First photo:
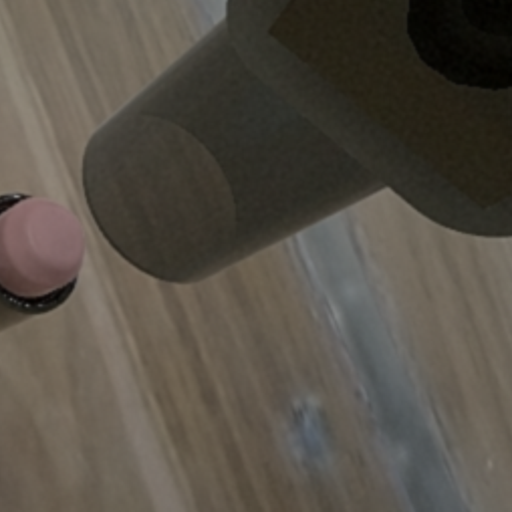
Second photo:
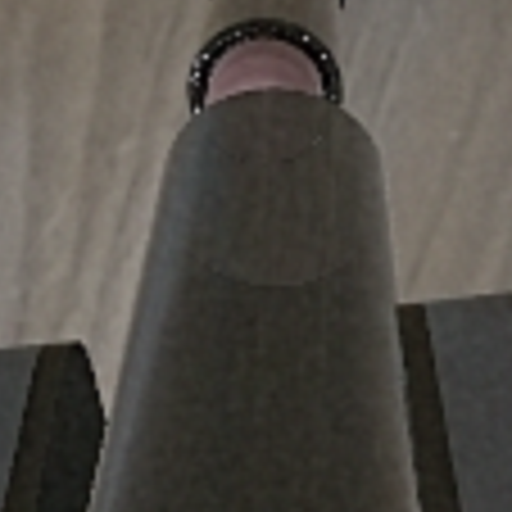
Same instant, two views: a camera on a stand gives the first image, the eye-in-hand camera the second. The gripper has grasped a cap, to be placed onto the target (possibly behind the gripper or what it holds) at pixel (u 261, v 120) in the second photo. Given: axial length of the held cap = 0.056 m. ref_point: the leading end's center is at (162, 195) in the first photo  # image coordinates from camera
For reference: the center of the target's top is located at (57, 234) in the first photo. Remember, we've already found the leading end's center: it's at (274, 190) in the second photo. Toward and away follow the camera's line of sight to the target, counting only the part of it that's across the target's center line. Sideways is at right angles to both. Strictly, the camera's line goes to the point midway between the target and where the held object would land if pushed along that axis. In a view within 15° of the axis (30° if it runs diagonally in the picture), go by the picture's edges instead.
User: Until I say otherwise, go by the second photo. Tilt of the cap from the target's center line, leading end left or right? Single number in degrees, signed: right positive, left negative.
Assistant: -1
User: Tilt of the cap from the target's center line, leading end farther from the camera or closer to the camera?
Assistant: closer
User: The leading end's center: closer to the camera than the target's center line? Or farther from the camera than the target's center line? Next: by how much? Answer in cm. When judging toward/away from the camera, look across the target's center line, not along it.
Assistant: 0.2 cm closer
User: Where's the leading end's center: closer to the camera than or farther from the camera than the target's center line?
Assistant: closer
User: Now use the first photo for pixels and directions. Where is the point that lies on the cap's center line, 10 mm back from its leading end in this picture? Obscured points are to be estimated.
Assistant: (231, 148)
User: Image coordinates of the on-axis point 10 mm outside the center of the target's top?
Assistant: (107, 205)
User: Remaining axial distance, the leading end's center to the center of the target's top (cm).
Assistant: 1.9 cm
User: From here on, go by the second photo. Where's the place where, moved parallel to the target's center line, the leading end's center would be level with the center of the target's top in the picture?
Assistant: (281, 103)
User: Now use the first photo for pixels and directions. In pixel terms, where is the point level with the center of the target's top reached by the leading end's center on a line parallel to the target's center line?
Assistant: (55, 253)
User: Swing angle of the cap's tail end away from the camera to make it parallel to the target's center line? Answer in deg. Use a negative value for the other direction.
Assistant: 1
